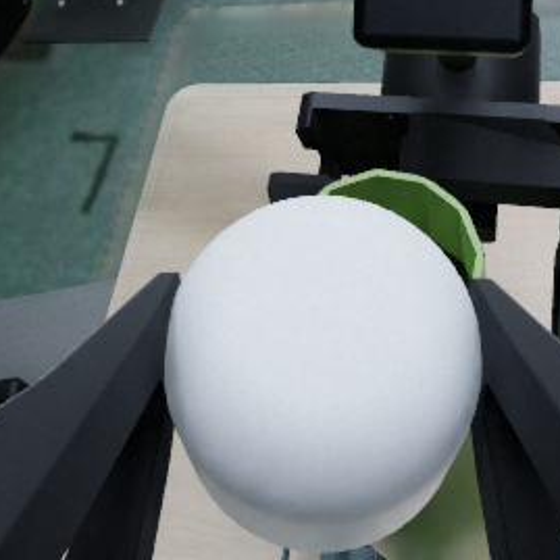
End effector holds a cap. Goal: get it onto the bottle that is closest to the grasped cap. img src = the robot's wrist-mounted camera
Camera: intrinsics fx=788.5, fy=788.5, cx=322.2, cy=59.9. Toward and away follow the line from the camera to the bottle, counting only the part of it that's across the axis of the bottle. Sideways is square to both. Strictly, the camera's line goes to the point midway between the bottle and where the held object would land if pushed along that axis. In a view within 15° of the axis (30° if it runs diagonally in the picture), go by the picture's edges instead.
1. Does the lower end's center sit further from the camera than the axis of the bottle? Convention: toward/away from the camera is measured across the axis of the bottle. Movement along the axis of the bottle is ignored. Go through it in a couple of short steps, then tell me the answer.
Lower end at (321, 390), bottle at (378, 259)
Gap along the axis ≈ 8.6 mm
Pushed straight on, it lands at (330, 404)
Its miss has a component of 110.3 px nearer to the camera
Scale that way ≈ 5.72 px/mm
Offset = 110.3 / 5.72 = 19.3 mm
So: no
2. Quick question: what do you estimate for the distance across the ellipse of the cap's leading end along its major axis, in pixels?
293 px
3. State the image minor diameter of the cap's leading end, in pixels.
279 px
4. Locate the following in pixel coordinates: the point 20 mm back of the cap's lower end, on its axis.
(324, 342)
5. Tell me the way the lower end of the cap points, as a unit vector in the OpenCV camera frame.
[-0.02, 0.64, 0.77]
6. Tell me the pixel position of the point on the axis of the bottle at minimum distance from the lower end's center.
(372, 239)
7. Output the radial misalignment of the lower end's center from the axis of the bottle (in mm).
26.0 mm
